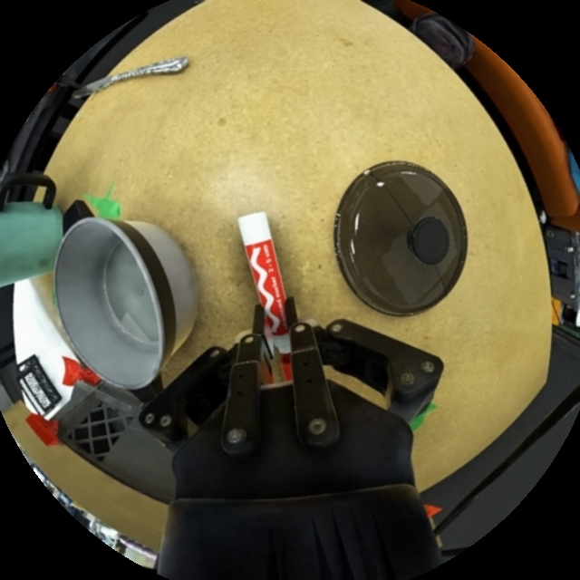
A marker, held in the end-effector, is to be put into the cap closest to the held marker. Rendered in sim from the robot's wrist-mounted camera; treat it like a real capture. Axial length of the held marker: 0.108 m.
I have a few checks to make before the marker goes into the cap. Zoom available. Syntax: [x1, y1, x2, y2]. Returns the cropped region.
[260, 310, 360, 410]
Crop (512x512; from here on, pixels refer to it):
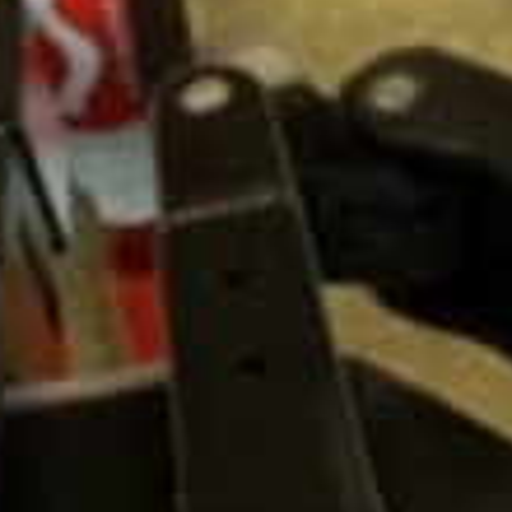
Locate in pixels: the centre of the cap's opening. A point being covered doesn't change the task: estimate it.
(156, 248)
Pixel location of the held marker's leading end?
(153, 251)
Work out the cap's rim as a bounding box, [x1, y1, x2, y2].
[113, 225, 199, 273]
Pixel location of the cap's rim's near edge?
(162, 271)
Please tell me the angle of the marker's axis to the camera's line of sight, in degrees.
54.4°
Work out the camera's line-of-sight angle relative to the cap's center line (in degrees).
58.9°
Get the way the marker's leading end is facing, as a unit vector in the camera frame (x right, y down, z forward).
[0.22, 0.92, 0.31]
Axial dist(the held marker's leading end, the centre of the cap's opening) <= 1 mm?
Yes
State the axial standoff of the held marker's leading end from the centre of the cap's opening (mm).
1 mm
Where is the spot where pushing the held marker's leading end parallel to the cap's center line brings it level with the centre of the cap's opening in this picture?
(154, 254)
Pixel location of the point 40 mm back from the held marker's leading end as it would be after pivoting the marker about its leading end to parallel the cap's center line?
(88, 9)
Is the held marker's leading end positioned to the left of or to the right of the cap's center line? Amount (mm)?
0 mm
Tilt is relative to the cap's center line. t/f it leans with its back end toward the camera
true
